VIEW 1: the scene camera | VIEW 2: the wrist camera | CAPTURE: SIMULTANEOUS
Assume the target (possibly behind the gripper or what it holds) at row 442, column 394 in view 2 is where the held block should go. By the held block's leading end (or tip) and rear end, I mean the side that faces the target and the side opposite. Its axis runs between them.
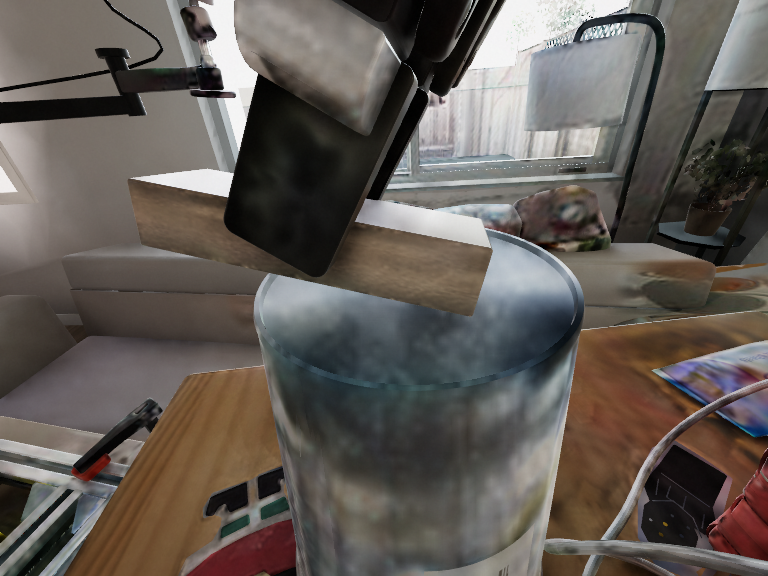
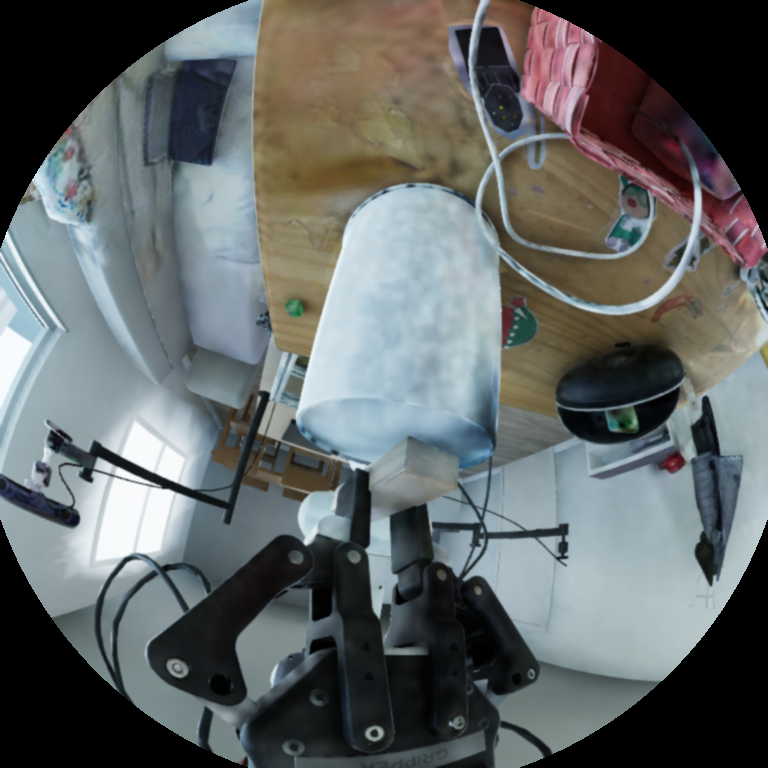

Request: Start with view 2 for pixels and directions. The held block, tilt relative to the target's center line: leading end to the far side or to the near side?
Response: far side
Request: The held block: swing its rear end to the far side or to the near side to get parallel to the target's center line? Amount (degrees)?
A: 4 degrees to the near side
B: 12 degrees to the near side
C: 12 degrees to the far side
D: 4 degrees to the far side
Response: C
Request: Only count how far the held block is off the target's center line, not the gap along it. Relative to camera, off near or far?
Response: Far
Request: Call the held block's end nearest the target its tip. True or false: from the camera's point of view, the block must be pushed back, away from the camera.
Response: False
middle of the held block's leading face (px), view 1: [317, 260]
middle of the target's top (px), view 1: [411, 278]
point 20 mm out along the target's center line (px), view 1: [409, 206]
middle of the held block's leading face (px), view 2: [386, 476]
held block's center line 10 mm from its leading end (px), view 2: [383, 495]
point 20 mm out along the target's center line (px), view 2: [387, 489]
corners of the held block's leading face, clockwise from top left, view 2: [335, 487], [408, 434], [459, 456], [373, 501]
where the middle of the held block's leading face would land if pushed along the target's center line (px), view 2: [389, 457]
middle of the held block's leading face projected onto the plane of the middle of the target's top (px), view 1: [323, 293]
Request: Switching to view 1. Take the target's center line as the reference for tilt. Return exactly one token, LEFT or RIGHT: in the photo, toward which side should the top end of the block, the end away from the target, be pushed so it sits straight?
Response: LEFT
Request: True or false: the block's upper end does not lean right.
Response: false
